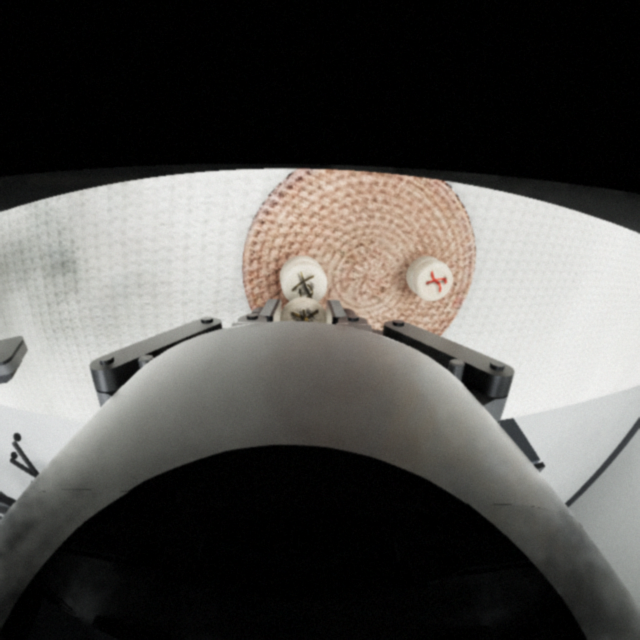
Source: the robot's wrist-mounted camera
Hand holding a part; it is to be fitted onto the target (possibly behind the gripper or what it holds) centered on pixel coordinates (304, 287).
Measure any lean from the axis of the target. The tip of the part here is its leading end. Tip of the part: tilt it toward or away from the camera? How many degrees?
Toward, 14°
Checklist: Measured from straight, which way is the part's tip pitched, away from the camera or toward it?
The tip is pitched 14° away from the camera.
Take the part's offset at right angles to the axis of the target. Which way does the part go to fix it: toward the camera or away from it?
Toward the camera, 16 mm.
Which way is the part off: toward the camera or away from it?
Away from the camera, 16 mm.
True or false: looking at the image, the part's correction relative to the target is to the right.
True
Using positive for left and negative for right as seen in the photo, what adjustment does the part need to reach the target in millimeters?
-3 mm
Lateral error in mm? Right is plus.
-3 mm
